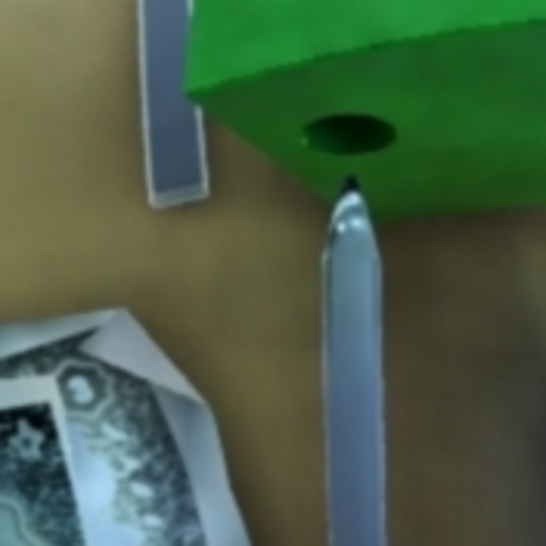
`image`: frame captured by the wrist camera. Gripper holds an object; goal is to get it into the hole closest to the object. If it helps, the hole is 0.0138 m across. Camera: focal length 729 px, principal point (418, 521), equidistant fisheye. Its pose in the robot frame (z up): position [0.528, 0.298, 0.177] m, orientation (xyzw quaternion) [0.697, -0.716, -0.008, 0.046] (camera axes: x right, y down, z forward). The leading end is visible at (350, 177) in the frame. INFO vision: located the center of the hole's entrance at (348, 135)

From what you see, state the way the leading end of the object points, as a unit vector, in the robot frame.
[0.99, 0.00, 0.12]
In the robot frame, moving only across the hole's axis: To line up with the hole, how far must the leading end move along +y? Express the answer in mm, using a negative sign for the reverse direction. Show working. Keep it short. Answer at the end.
Move right ≈ -0.3 mm, along [0.00, -1.00, -0.03]
Move farther from the camera ≈ 1.6 mm, along [0.00, 0.03, -1.00]
y: -0.3 × -1.0 + 1.6 × 0.03 = 0.3 mm
Answer: 0.3
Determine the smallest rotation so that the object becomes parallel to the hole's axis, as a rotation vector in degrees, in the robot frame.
[0, 7, 0]
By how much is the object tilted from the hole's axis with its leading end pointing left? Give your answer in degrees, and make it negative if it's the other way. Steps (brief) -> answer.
Leading end at (350, 177)
30 mm back along its center line: (354, 392)
If it were straight, that would be at (353, 391)
The difference has a component of 1.9 px right
At about 7.53 px/mm, that's 1.9 / 7.53 = 0.3 mm
Its rear end leans asin(0.3 / 30) = 1° that way, so its leading end points left
Answer: 1
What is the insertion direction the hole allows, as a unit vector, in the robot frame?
[1.00, 0.00, 0.00]
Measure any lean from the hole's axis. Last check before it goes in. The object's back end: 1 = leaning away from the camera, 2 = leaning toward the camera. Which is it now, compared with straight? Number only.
1
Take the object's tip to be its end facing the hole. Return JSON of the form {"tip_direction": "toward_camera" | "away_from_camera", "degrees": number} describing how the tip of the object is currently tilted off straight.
{"tip_direction": "toward_camera", "degrees": 7}
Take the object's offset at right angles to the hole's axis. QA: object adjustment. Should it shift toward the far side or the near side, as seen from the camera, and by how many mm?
Far side, 1.6 mm
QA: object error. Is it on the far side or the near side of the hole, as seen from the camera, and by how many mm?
Near side, 1.6 mm
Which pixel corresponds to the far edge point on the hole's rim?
(348, 155)
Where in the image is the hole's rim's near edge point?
(347, 113)
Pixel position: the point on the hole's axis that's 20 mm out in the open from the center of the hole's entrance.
(348, 266)
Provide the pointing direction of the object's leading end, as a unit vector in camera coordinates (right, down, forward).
[-0.02, -0.98, -0.19]
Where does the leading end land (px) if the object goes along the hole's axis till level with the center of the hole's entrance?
(350, 130)
